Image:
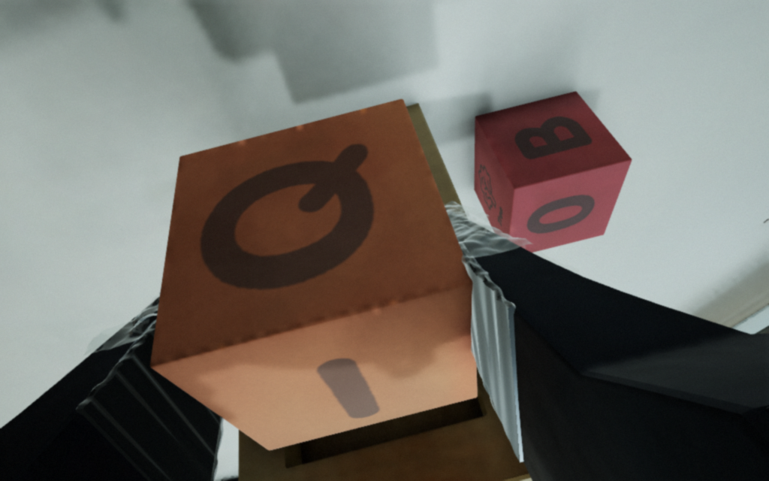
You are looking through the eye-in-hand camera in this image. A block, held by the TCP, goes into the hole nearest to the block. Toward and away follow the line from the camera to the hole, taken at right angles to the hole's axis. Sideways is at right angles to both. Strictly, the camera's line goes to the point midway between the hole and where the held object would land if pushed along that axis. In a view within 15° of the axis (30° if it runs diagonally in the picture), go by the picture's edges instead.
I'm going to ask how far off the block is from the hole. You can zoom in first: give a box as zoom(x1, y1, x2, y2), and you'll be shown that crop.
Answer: zoom(200, 51, 630, 481)
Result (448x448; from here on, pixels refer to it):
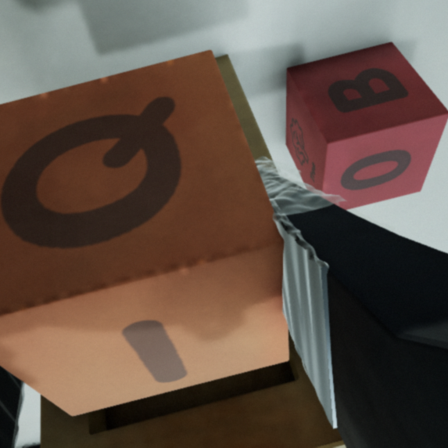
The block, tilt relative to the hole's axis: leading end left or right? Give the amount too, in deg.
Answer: 1 degree left
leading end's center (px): x=163, y=291
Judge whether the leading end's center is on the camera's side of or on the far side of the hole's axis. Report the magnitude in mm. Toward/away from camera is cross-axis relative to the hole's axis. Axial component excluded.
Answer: 2.6 mm to the camera's side
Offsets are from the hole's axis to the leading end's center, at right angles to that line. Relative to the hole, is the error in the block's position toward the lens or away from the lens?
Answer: Toward the lens
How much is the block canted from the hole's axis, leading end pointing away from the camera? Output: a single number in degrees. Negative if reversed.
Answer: 0
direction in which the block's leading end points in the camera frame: [0.17, 0.61, 0.77]
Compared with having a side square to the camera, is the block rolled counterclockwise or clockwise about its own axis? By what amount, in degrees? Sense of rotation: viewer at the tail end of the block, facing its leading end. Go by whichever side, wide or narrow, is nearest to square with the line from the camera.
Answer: 13 degrees clockwise
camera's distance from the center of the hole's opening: 14.1 cm
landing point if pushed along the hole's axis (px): x=177, y=318
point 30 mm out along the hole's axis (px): x=148, y=257
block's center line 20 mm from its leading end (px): x=144, y=250
